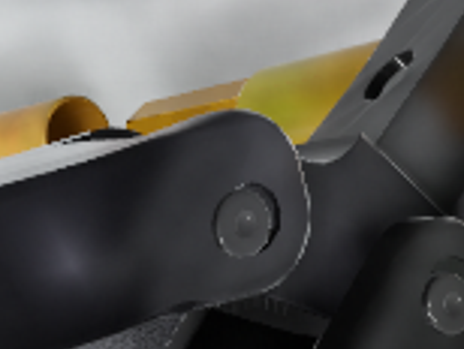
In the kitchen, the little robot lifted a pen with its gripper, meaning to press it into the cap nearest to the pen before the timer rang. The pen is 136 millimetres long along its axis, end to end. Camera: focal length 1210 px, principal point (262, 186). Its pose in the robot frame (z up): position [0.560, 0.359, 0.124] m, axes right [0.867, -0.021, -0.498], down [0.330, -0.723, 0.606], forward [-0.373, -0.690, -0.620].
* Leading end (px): (158, 140)
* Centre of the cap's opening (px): (79, 138)
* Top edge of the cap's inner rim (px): (71, 98)
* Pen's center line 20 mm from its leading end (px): (219, 129)
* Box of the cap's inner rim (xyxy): [47, 99, 110, 179]
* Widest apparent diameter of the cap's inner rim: 81 px
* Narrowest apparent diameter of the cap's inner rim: 62 px
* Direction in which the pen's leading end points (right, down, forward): [-0.56, 0.06, 0.82]
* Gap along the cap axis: 0.0183 m
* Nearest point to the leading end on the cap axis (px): (146, 126)
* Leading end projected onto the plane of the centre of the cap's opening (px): (90, 151)
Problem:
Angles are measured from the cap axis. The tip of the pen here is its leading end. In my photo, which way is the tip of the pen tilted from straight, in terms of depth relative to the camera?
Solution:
Away from the camera
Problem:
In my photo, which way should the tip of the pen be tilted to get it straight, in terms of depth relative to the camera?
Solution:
Toward the camera
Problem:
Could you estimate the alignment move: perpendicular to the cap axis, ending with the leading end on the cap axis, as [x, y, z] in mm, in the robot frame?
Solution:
[-1.7, 2.9, 0.6]
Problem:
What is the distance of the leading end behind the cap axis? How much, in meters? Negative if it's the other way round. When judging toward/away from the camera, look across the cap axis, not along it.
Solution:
0.0021
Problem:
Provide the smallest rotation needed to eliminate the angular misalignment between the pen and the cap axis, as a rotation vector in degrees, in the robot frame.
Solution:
[-6, 10, -7]
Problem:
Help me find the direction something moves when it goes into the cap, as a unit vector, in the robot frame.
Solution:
[-0.86, -0.51, 0.00]
